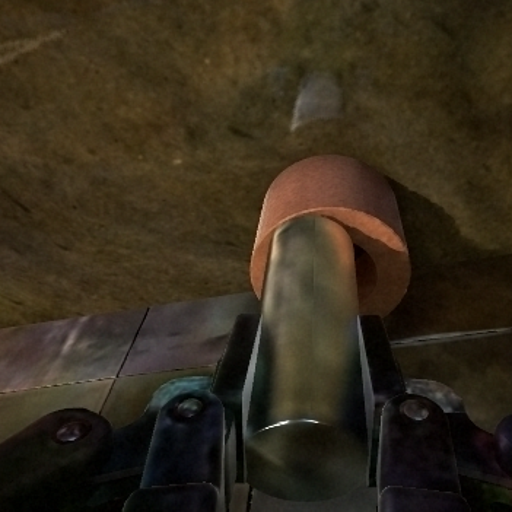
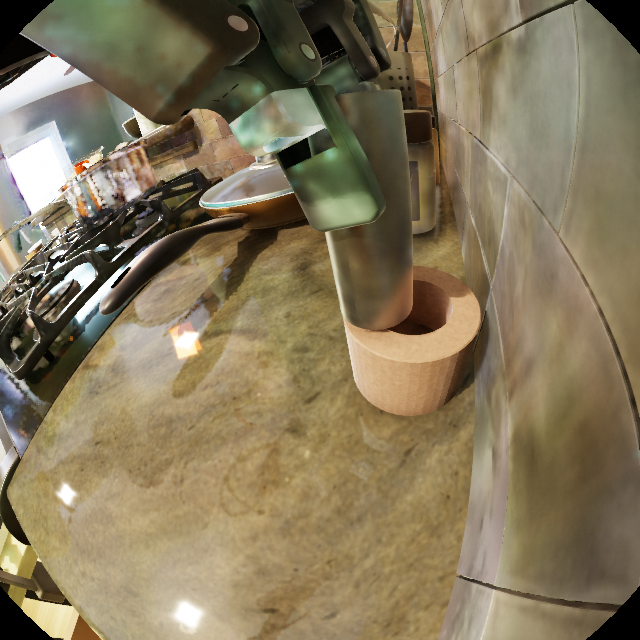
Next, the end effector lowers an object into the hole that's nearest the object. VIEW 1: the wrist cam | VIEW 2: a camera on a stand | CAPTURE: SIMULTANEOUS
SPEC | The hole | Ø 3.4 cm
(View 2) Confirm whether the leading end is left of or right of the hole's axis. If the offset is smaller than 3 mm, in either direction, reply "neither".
Left
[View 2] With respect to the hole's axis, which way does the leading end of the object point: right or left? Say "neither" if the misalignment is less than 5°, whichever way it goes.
neither
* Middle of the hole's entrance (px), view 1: (330, 276)
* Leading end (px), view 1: (311, 250)
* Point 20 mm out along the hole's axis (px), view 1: (330, 315)
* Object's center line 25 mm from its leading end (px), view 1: (309, 298)
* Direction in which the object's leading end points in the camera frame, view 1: [0.00, -0.53, 0.85]
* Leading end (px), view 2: (376, 305)
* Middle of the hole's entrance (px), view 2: (412, 304)
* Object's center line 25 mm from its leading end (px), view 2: (371, 251)
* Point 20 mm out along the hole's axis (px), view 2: (413, 263)
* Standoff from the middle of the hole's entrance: 2.0 mm
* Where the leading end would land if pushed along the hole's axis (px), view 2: (376, 308)
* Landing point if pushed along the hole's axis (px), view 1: (311, 246)
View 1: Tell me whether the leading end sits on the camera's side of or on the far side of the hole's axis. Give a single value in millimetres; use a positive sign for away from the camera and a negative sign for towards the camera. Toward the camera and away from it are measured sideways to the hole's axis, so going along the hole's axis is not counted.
-13.1
